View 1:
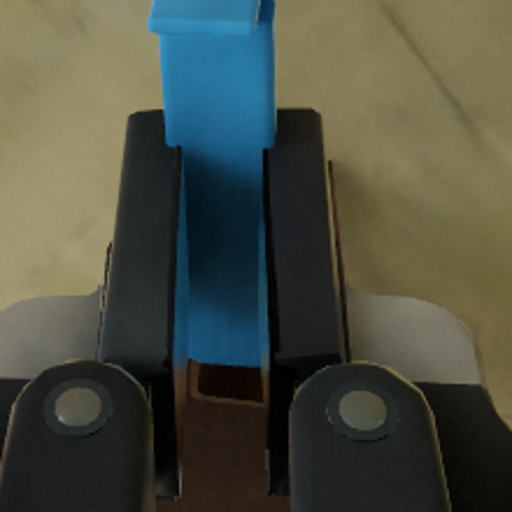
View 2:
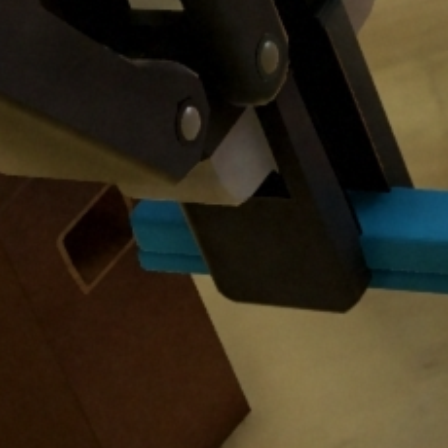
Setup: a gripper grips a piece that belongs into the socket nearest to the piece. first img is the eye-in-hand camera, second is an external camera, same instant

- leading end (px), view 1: (232, 340)
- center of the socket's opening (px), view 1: (244, 370)
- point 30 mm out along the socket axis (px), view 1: (286, 210)
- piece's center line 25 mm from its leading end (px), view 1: (226, 197)
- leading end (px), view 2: (150, 221)
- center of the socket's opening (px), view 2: (100, 235)
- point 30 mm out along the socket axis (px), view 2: (265, 277)
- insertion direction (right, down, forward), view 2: [-0.70, -0.18, 0.69]
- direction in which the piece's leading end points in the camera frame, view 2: [-0.80, -0.06, 0.60]
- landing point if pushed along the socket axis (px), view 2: (108, 211)
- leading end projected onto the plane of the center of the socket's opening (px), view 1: (222, 379)

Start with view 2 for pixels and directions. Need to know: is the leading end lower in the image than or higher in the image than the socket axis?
higher

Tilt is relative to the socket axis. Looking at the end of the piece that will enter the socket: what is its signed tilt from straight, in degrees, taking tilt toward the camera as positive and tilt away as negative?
7°

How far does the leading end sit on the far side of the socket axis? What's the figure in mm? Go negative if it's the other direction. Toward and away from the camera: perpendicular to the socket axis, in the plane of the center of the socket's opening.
0.4

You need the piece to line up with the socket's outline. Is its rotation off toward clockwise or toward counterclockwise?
It's off toward clockwise.

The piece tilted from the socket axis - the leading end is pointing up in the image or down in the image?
down

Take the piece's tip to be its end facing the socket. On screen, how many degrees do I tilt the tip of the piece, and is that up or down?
8°, up

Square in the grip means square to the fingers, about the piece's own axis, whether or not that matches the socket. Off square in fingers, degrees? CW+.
+5°

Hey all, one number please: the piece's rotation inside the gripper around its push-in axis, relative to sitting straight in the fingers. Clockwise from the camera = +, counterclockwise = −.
5°

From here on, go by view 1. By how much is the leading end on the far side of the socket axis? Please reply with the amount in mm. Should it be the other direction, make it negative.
-2.5
